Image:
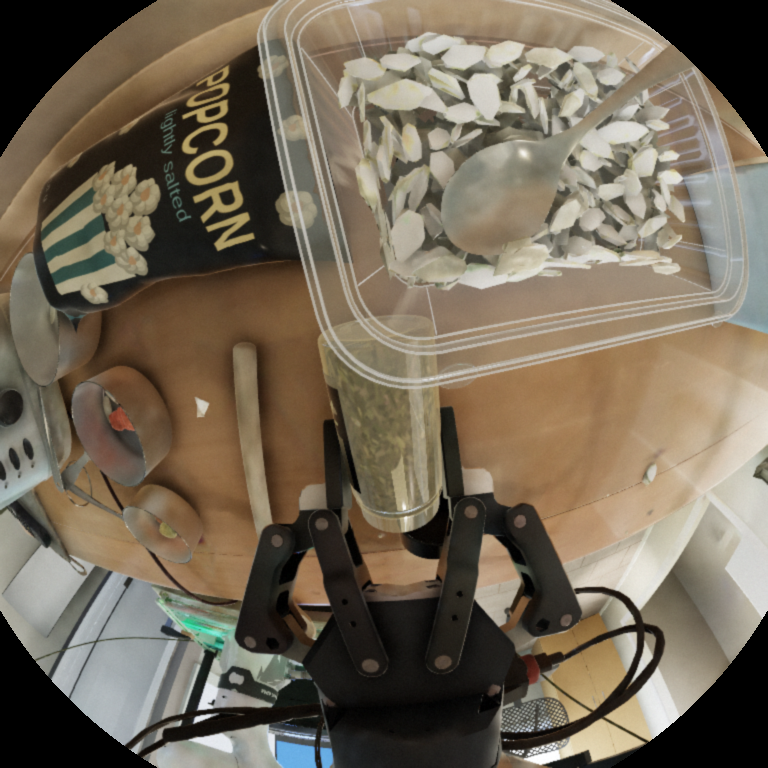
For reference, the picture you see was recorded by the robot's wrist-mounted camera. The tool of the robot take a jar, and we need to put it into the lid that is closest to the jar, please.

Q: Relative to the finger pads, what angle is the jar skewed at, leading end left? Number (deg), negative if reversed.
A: -1
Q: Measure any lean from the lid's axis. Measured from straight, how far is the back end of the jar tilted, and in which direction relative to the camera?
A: 4°, toward the camera
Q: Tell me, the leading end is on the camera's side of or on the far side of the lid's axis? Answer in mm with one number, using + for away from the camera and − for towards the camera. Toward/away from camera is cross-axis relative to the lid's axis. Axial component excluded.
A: -6
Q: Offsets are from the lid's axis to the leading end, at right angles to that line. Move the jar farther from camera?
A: Yes
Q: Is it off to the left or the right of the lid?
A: left
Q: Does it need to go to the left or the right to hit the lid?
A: right
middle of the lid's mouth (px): (438,513)
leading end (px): (400,503)
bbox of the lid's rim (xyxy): [399, 489, 478, 543]
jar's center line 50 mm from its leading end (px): (387,414)
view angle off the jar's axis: 45°
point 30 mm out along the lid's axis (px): (436,469)
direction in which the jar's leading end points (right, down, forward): [0.13, 0.91, 0.39]
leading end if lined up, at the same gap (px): (437,491)
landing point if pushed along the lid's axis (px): (403,525)
